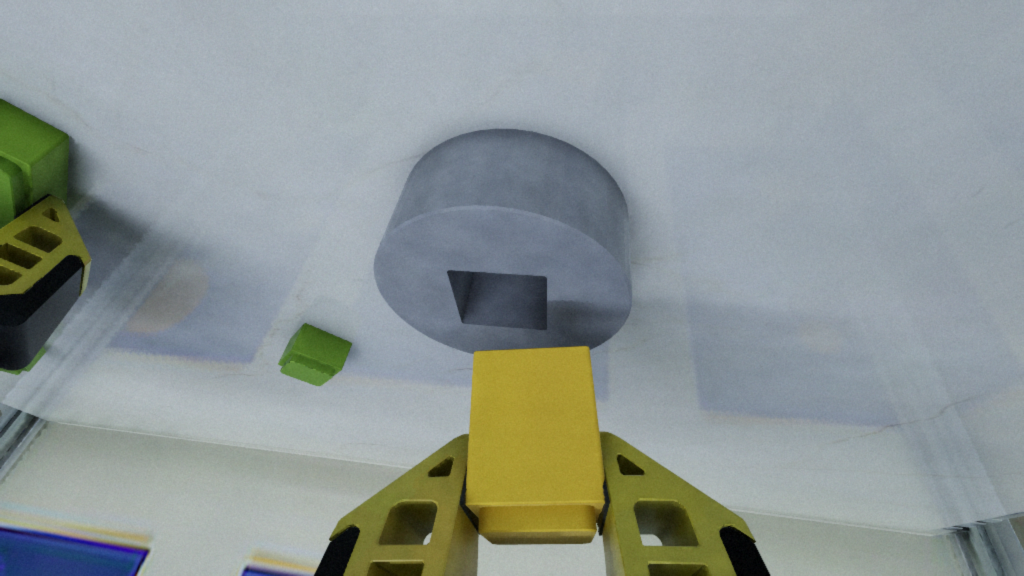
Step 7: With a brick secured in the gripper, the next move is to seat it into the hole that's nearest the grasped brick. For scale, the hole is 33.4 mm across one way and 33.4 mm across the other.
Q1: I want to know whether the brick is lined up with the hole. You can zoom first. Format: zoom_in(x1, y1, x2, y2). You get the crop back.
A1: zoom_in(290, 166, 700, 576)
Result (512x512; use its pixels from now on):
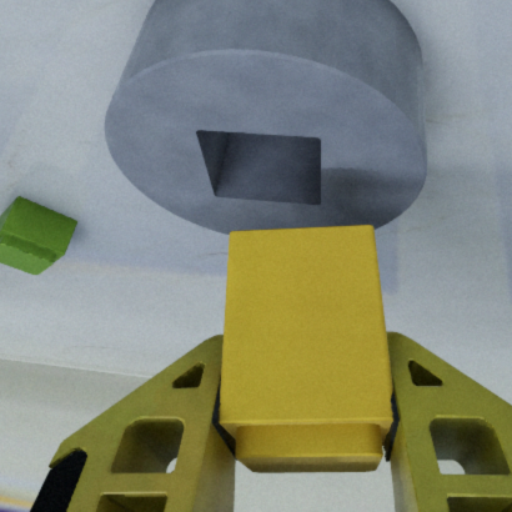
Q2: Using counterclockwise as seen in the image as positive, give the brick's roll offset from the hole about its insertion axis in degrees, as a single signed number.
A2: 1.7
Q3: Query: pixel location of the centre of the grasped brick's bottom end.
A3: (304, 258)
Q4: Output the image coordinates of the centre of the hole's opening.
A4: (262, 170)
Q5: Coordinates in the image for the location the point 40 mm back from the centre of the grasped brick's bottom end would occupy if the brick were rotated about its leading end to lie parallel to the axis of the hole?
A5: (284, 442)
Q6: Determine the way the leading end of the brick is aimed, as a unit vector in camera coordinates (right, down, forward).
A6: [0.00, -0.81, 0.59]
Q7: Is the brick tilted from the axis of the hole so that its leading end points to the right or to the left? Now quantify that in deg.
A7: left, 7.5°
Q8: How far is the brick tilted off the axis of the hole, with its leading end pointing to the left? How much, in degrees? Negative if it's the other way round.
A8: 7.5
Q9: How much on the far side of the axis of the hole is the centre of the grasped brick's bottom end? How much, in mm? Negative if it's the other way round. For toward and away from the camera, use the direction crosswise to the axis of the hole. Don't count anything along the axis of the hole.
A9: -8.2
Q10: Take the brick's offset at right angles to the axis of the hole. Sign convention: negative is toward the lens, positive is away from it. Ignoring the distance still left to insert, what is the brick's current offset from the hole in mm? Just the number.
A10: -8.2
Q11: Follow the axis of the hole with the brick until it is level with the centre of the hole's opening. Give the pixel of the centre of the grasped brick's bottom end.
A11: (315, 161)
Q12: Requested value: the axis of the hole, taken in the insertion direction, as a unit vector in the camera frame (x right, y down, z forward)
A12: [0.13, -0.80, 0.59]
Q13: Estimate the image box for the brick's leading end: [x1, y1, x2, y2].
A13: [228, 223, 374, 286]
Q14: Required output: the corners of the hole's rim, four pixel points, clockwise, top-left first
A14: (195, 129), (321, 137), (320, 205), (214, 196)
